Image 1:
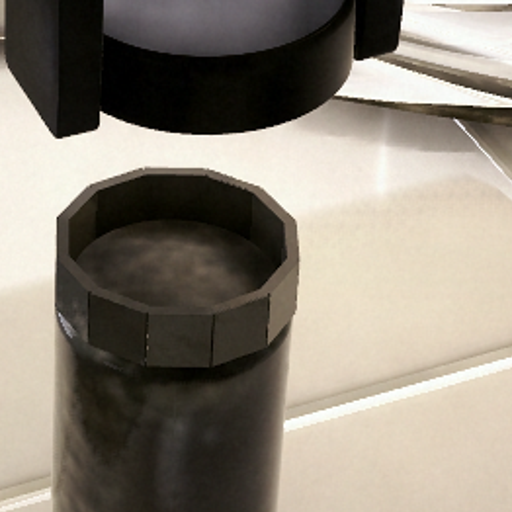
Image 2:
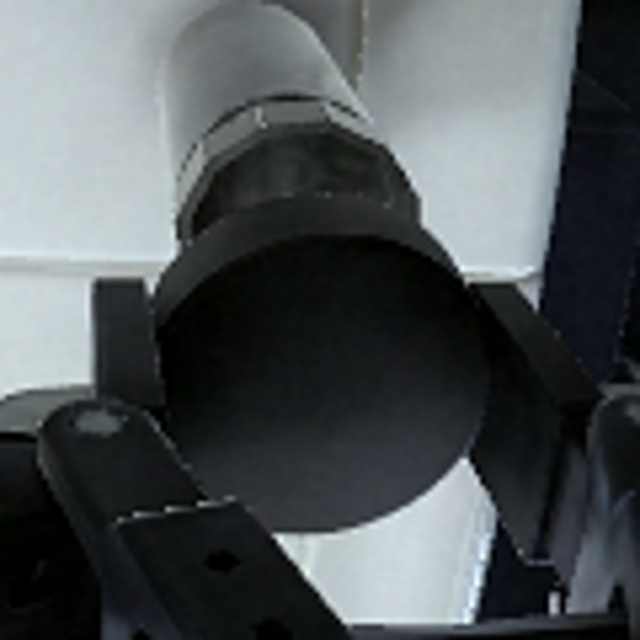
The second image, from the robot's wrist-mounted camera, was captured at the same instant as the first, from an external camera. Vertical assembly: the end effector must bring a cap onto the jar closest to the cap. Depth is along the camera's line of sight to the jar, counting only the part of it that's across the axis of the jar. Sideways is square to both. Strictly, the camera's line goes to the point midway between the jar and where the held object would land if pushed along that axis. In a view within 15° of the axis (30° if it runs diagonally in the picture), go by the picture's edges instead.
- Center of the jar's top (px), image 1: (177, 237)
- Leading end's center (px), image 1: (205, 56)
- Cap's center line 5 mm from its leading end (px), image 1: (205, 28)
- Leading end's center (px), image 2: (306, 346)
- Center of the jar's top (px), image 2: (301, 239)
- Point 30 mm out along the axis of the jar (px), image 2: (332, 326)
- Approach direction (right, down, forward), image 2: [0.02, -0.39, 0.92]
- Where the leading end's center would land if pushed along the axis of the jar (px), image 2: (276, 247)
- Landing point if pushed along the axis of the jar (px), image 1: (194, 227)

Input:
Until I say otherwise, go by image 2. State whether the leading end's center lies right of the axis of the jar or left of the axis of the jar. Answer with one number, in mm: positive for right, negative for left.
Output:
-4.1

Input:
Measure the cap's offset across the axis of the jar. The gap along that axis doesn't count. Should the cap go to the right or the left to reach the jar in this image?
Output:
The right

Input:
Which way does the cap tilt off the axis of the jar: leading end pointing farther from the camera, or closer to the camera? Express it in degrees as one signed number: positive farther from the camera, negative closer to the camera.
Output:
-4

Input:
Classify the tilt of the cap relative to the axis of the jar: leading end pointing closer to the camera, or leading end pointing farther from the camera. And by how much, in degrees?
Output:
4° closer
